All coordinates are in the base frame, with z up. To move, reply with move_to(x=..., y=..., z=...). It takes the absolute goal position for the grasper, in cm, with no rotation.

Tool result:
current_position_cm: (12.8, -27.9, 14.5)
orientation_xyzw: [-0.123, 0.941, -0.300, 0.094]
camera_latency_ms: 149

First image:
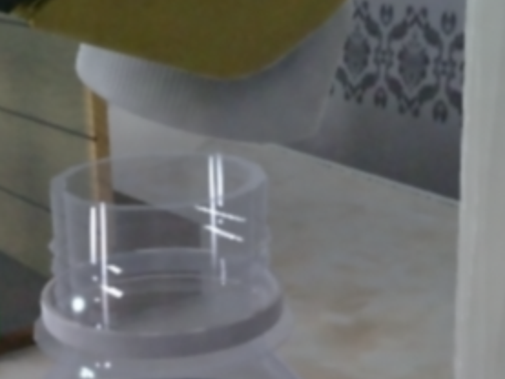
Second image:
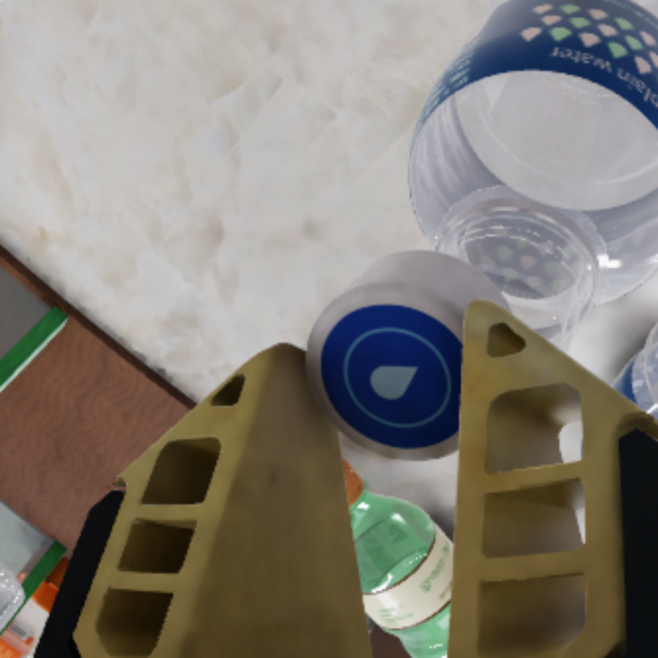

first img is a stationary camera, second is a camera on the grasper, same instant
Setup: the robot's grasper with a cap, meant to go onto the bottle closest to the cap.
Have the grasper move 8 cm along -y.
move_to(x=12.8, y=-35.9, z=14.5)
